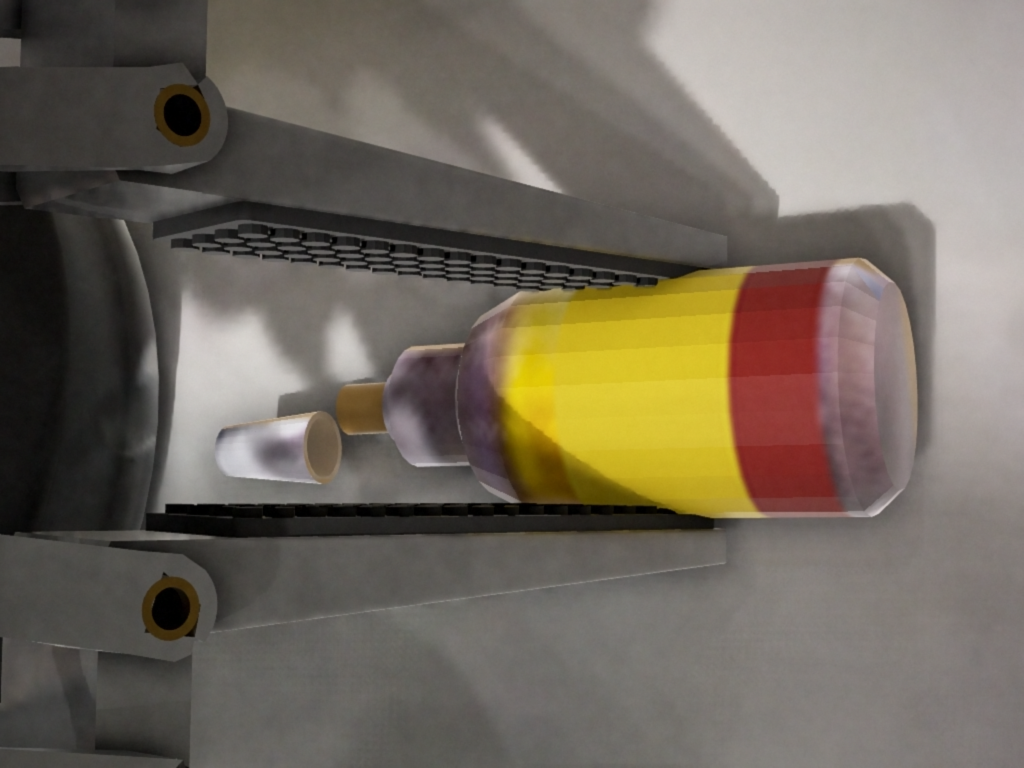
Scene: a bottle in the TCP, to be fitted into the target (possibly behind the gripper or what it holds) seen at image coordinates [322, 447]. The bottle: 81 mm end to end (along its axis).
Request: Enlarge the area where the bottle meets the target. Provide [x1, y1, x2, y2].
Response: [270, 230, 560, 520]
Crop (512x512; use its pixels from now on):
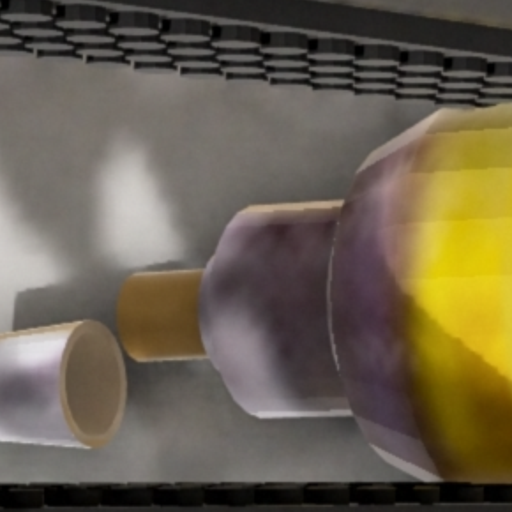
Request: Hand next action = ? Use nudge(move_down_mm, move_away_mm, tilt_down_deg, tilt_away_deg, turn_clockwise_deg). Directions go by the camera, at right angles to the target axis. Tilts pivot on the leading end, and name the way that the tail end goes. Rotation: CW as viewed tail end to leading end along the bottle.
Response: nudge(5.4, -3.5, 0, 1, 0)
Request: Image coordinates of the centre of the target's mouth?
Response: (93, 384)
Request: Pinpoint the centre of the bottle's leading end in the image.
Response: (139, 317)
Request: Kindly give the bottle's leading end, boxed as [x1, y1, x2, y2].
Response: [116, 273, 162, 361]
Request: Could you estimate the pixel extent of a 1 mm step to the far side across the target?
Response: 6.3
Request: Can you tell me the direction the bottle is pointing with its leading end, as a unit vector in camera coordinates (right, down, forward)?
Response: [-0.90, 0.04, 0.43]
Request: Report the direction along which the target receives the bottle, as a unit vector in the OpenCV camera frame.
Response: [-0.91, 0.05, 0.41]
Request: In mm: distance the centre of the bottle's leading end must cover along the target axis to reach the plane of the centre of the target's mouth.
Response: 3 mm
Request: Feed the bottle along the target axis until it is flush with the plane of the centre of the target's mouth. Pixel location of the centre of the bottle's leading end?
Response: (112, 318)
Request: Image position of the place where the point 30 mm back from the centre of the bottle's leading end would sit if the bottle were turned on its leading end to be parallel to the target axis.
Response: (467, 302)
